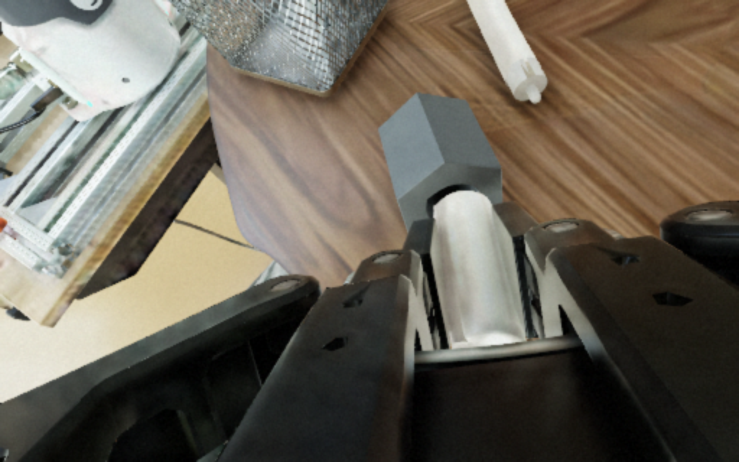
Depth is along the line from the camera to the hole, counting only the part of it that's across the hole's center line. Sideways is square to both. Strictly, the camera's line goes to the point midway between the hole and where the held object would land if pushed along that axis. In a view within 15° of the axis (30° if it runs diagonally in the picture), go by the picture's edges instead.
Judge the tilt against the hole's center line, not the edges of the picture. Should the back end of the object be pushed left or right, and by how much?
Right, 7.6°
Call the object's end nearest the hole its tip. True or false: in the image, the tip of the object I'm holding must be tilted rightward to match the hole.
False
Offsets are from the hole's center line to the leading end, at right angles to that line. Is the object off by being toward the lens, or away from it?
Toward the lens, 10 mm.
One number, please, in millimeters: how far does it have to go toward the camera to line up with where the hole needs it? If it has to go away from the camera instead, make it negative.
-10 mm
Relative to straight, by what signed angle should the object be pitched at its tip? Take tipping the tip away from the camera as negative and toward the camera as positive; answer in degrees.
+4.5°
